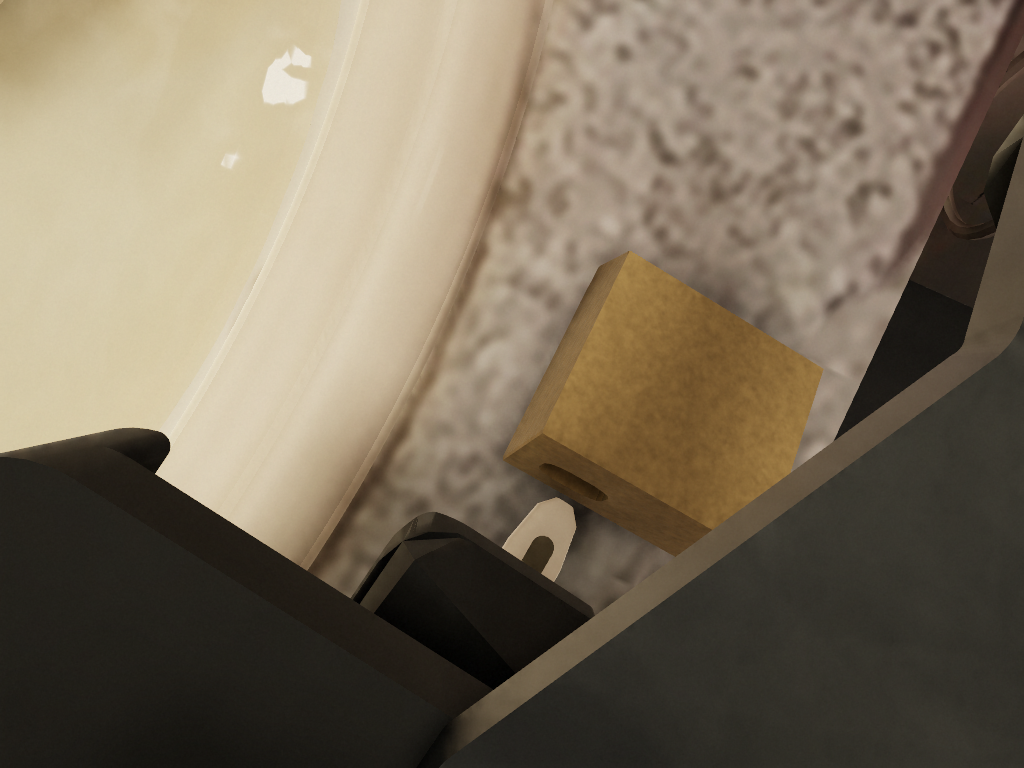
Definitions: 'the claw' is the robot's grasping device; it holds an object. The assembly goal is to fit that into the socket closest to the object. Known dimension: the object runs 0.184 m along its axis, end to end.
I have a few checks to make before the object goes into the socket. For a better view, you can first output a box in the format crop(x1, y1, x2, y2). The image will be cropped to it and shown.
crop(500, 440, 620, 560)
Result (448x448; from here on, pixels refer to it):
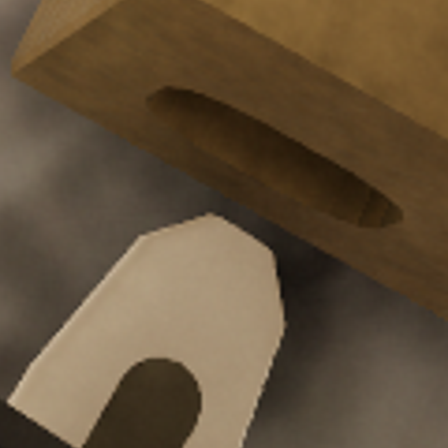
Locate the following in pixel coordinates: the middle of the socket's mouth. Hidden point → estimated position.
(272,159)
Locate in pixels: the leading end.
(240,234)
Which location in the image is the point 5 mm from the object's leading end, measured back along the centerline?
(193,313)
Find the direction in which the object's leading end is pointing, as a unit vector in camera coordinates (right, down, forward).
[0.52, -0.81, 0.26]
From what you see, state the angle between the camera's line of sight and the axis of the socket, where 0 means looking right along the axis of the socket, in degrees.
73°
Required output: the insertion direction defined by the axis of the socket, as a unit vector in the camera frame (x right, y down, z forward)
[0.43, -0.82, 0.37]
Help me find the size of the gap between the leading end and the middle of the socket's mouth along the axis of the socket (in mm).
2.5 mm
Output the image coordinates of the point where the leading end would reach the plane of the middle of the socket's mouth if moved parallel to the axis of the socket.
(257,194)
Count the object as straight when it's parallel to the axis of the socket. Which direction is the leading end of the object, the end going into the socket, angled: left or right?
right
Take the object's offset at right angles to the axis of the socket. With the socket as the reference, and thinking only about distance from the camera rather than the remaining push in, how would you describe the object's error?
Further from the camera than the target
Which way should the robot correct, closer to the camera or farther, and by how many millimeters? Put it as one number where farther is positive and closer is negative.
-7.3 mm
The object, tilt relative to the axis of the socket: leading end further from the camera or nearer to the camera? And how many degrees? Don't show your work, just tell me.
nearer, 6°
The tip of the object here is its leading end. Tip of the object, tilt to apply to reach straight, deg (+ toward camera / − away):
-6°
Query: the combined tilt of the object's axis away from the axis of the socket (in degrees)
9°
